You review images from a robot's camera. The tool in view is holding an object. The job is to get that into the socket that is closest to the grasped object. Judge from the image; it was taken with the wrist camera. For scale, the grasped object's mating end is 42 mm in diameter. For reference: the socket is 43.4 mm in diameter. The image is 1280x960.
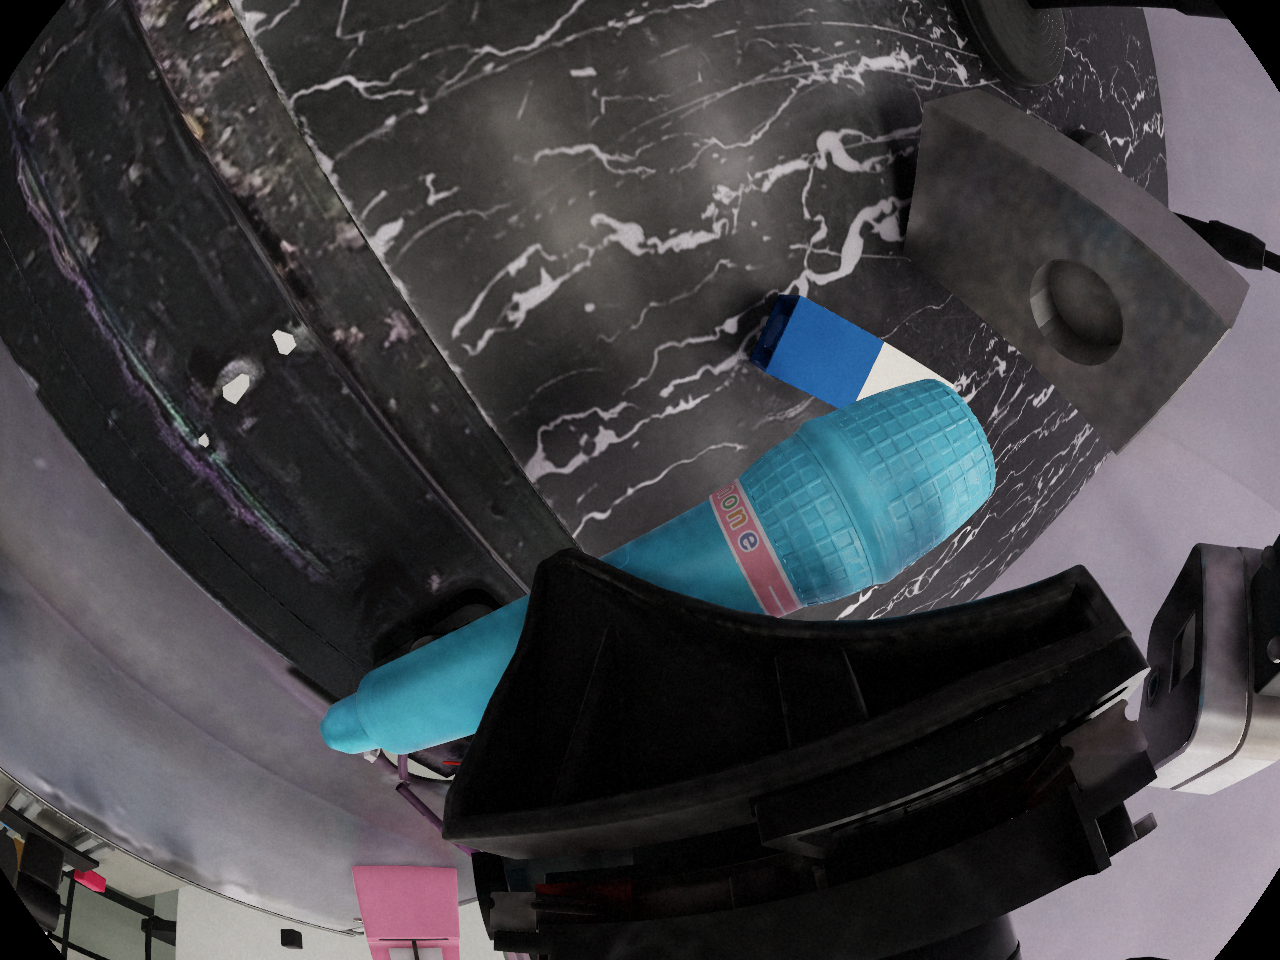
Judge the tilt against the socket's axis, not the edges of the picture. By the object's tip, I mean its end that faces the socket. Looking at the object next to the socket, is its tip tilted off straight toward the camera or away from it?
Its tip is tilted off toward the camera.
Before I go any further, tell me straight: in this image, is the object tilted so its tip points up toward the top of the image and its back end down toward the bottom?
No
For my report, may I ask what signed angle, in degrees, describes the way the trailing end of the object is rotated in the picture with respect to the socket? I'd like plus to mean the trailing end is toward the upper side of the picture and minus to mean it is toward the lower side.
+7.3°
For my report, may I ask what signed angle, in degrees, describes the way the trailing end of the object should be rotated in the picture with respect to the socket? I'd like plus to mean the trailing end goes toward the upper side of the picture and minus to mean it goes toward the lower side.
-7.3°
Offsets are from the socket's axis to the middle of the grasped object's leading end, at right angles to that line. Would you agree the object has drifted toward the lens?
Yes
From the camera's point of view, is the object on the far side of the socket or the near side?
The near side
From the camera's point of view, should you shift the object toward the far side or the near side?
The far side
